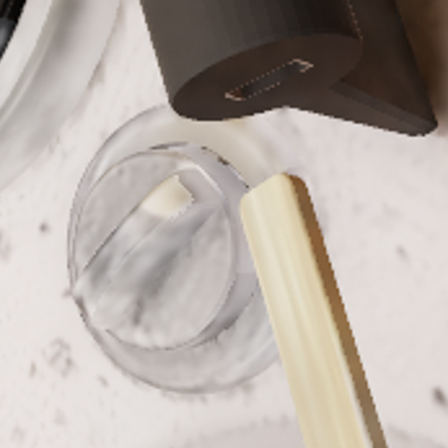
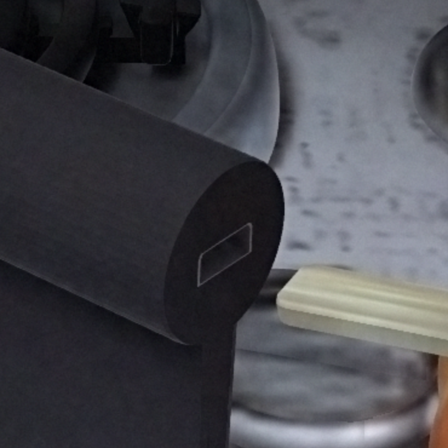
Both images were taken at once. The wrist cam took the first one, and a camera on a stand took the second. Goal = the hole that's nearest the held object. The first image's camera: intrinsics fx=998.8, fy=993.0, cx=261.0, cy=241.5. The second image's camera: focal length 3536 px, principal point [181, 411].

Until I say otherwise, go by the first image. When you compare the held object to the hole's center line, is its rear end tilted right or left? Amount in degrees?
0°
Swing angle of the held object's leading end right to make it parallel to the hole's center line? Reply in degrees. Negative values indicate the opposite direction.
0
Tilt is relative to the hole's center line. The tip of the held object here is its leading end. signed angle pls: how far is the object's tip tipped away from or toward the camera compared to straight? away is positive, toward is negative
+12°
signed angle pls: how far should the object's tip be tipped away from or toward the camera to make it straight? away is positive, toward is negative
-12°
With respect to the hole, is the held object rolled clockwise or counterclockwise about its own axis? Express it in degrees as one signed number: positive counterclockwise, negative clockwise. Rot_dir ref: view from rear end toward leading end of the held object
10
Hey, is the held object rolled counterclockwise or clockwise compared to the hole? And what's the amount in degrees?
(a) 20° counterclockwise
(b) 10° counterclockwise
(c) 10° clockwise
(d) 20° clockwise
b
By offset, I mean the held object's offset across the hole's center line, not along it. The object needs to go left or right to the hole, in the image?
Right
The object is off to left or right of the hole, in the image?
Left
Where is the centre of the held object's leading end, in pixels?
[268, 187]
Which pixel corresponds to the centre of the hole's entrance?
[268, 80]
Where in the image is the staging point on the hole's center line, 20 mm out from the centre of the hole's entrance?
[319, 245]
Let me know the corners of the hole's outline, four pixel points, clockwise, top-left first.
[225, 94], [294, 60], [310, 66], [243, 99]
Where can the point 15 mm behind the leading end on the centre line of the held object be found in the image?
[304, 309]
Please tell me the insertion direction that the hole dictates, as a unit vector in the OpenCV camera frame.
[-0.28, -0.94, 0.18]
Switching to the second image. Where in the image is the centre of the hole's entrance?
[225, 253]
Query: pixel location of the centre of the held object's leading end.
[291, 291]
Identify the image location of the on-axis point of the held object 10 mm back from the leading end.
[367, 306]
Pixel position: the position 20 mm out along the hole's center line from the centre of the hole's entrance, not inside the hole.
[365, 316]
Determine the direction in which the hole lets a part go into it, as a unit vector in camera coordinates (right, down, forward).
[-0.78, -0.38, 0.50]
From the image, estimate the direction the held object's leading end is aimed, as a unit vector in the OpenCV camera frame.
[-0.82, -0.18, 0.54]
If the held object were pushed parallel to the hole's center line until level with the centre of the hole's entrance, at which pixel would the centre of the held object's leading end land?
[208, 253]
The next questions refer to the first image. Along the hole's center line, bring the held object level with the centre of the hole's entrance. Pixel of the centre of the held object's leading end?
[238, 90]
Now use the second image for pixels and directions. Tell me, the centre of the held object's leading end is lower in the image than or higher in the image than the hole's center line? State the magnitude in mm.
0.8 mm lower
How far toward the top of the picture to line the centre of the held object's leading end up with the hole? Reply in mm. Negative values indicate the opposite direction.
0.8
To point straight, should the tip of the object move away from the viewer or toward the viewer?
toward
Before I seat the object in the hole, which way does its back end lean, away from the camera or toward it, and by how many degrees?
Toward the camera, by 3 degrees.
